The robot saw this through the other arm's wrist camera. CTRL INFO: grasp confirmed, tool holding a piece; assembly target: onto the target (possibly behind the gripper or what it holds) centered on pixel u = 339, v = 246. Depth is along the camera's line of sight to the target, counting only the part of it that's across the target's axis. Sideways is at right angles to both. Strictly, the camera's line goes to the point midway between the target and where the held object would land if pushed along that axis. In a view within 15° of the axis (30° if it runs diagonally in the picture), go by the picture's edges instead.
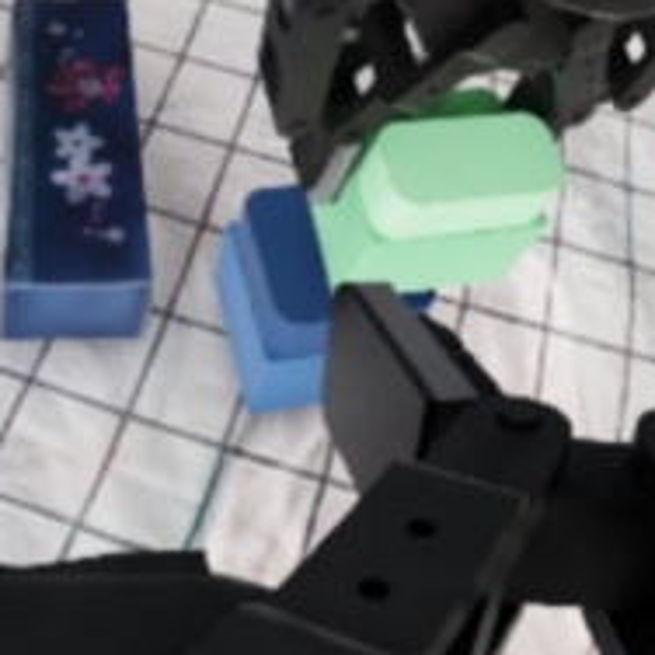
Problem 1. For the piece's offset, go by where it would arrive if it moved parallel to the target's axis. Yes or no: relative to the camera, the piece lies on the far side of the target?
Yes

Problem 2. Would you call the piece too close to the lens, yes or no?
No

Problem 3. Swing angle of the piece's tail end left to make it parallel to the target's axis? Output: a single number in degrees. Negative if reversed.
7

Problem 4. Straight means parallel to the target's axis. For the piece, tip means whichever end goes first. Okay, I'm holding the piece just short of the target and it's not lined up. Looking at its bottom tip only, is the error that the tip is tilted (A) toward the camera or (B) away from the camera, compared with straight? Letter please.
B

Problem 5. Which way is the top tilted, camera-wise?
Toward the camera.

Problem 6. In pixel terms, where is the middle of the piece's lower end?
(397, 208)

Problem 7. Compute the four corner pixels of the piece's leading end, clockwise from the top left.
(292, 137), (451, 125), (502, 280), (333, 301)

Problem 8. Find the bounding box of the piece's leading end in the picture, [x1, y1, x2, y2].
[292, 125, 502, 301]

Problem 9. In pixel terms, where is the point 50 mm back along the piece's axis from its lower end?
(450, 125)

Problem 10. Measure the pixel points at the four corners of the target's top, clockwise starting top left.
(238, 189), (390, 172), (444, 305), (279, 329)

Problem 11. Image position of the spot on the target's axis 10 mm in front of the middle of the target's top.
(346, 228)

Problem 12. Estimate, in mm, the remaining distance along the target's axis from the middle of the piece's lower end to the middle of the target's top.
19.2 mm

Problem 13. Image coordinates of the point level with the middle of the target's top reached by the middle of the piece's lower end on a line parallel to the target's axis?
(383, 242)
